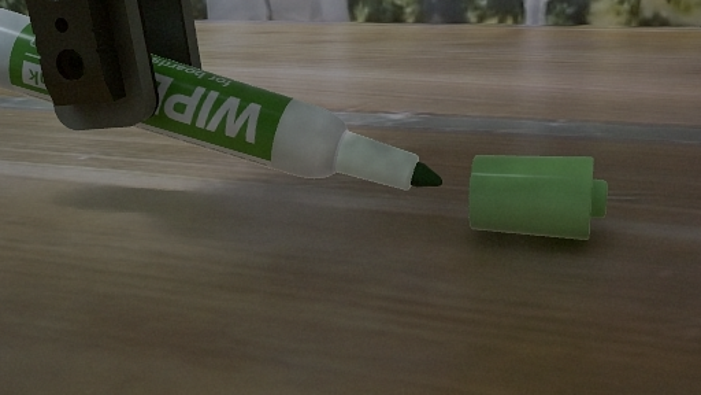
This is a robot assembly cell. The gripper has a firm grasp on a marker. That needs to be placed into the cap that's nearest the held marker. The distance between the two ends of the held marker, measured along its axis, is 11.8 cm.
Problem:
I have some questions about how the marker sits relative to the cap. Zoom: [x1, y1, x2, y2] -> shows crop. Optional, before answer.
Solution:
[310, 70, 520, 280]
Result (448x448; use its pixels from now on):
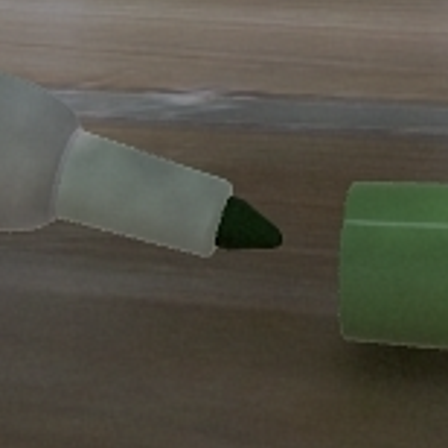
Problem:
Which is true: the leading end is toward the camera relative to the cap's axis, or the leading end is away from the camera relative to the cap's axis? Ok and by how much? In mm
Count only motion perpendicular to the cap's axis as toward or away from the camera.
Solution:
Can't tell exactly from this view: probably between 9.0 mm toward and 2.0 mm away. A closer look or another angle would help.
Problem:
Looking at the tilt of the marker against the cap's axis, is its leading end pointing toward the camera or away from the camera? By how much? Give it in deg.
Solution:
away, 4 degrees
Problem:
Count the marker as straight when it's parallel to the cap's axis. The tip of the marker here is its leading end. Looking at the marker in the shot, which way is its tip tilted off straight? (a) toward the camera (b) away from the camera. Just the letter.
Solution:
b
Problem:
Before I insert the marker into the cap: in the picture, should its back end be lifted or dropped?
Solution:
Dropped
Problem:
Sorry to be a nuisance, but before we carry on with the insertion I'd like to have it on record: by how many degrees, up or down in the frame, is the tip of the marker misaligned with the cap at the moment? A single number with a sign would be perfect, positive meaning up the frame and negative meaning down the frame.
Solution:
-14°
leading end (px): (283, 240)
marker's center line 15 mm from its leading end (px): (141, 197)
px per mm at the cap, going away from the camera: 1.2
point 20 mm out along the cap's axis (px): (153, 250)
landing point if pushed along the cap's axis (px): (349, 244)
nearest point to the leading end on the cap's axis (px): (283, 257)
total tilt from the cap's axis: 14 degrees
